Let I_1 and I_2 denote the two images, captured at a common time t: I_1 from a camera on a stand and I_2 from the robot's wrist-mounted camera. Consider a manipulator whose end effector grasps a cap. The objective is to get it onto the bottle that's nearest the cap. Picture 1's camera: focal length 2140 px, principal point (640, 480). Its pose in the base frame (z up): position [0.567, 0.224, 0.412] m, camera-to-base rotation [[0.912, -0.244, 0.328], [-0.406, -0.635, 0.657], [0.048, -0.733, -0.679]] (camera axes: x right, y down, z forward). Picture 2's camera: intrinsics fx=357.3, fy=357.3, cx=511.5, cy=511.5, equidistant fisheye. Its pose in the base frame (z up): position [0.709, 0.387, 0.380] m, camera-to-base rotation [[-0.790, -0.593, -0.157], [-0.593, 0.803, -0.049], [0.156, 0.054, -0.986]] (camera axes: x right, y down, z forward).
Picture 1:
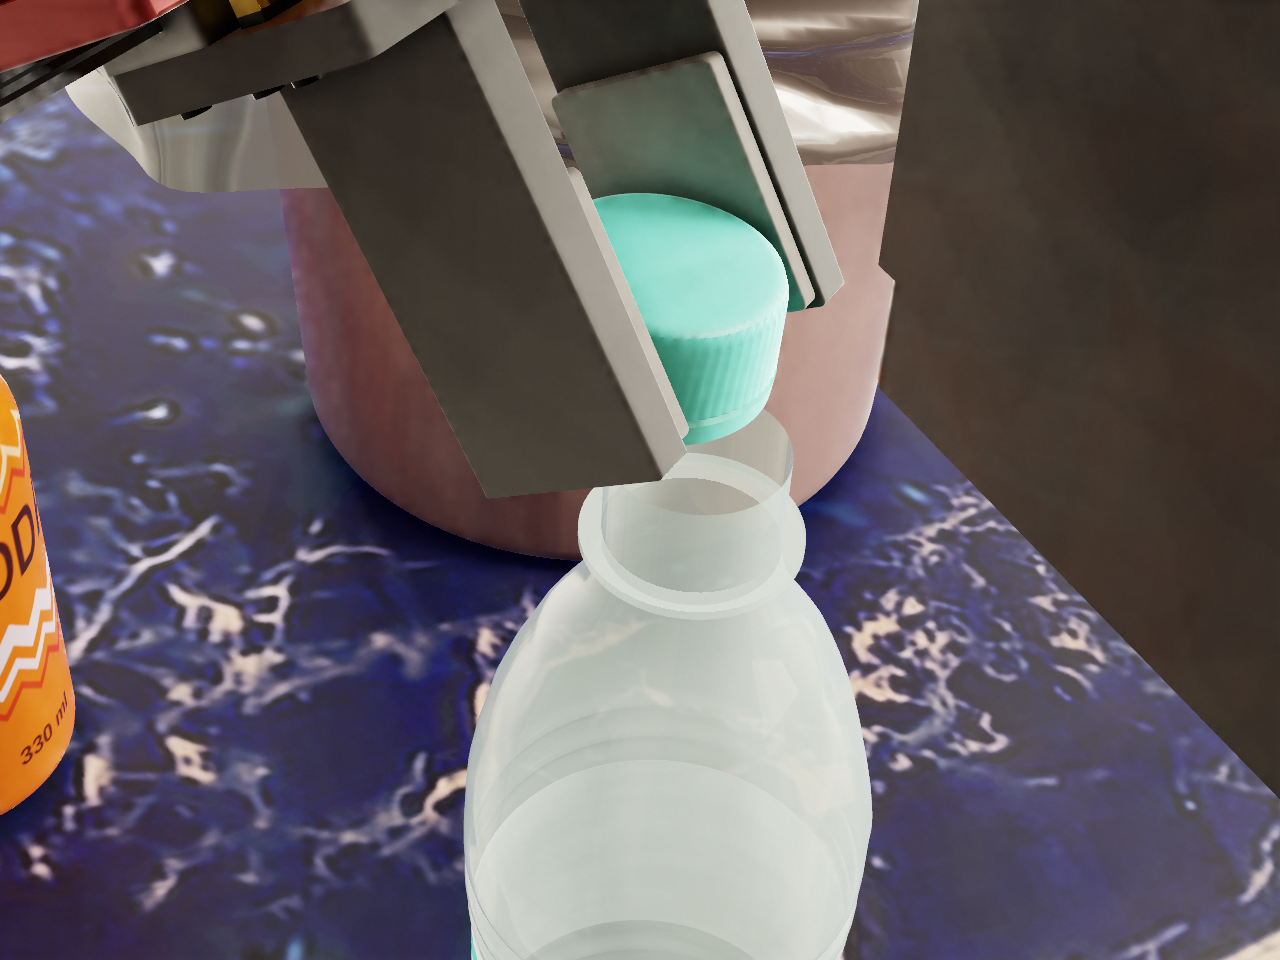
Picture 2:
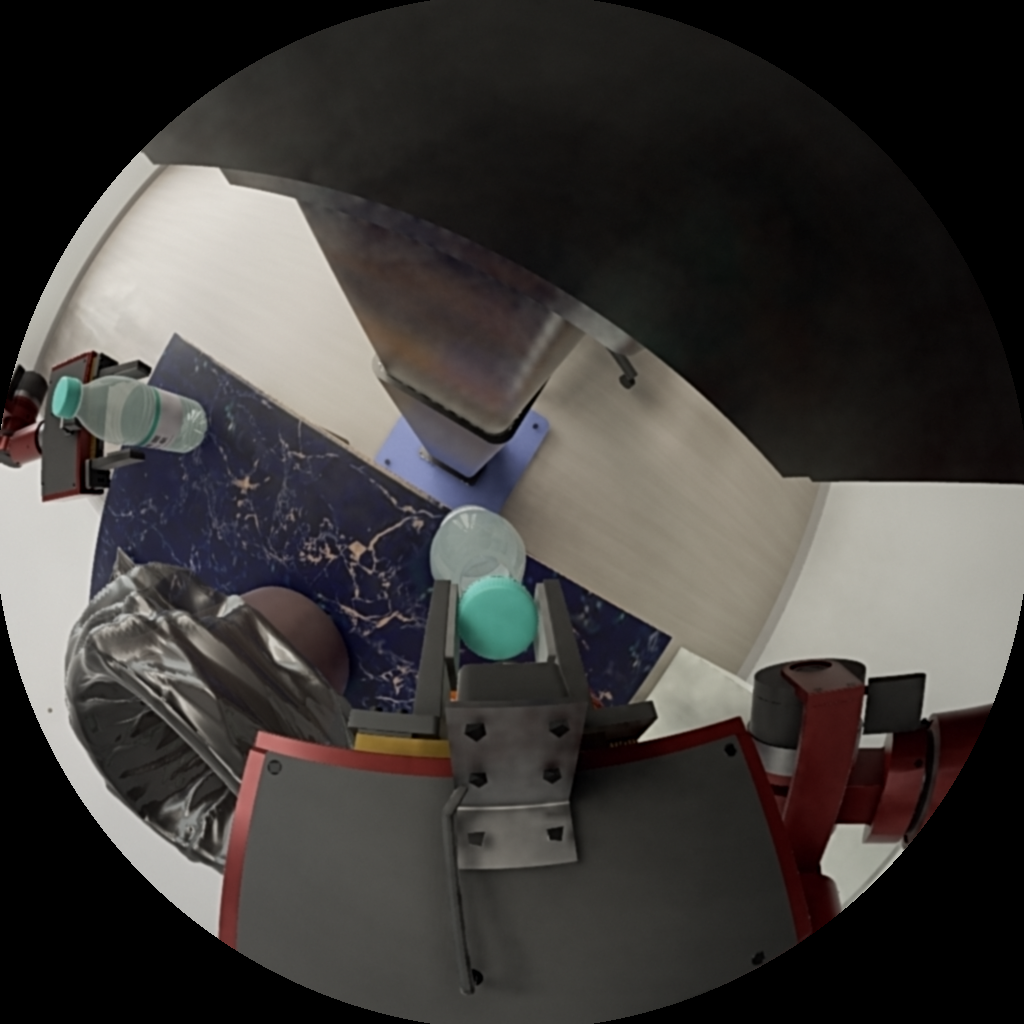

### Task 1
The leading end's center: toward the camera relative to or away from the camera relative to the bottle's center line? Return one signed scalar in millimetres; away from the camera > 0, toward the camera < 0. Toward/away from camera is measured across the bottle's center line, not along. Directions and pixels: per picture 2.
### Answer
7.9
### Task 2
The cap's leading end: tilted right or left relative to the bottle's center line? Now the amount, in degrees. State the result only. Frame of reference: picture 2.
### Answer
Right, 3°
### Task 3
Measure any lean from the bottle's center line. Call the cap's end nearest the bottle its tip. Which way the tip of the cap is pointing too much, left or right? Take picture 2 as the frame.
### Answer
It points too much to the right.
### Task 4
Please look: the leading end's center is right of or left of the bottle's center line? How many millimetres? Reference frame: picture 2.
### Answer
Right, 0.1 mm
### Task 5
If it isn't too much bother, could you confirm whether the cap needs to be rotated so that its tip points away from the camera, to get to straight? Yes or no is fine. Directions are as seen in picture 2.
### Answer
No
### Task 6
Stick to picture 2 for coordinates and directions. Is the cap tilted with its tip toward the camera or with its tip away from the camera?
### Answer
It's tilted 5° with its tip away from the camera.
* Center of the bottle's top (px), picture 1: (692, 526)
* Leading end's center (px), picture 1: (647, 363)
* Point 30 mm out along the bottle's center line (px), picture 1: (707, 361)
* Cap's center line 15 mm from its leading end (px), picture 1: (663, 271)
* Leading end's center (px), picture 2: (496, 612)
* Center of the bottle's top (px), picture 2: (485, 580)
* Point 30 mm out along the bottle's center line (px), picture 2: (491, 597)
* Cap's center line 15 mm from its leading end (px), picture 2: (498, 622)
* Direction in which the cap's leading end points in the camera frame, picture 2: [-0.09, 0.01, 1.00]
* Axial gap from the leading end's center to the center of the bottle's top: 28.0 mm
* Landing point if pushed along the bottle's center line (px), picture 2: (490, 594)
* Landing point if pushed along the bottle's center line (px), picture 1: (636, 517)
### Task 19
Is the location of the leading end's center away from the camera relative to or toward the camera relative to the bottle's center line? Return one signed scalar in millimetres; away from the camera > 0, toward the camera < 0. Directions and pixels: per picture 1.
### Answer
1.0
